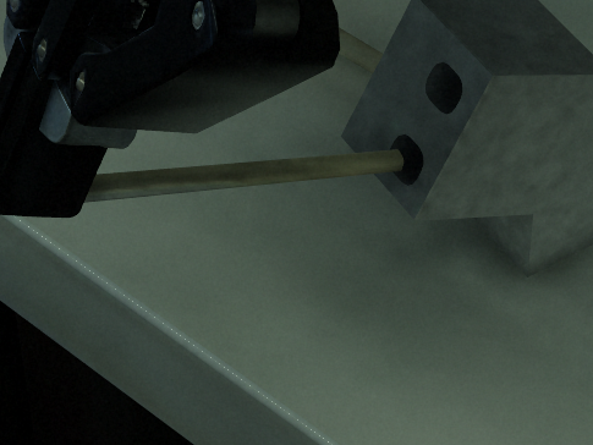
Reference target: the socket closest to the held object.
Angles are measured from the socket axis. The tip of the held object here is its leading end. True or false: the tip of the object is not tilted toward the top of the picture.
False
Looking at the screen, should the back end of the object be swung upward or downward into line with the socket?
upward
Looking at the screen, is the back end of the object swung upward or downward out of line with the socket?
downward
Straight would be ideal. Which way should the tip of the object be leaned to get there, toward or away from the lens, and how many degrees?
Away from the lens, 17°
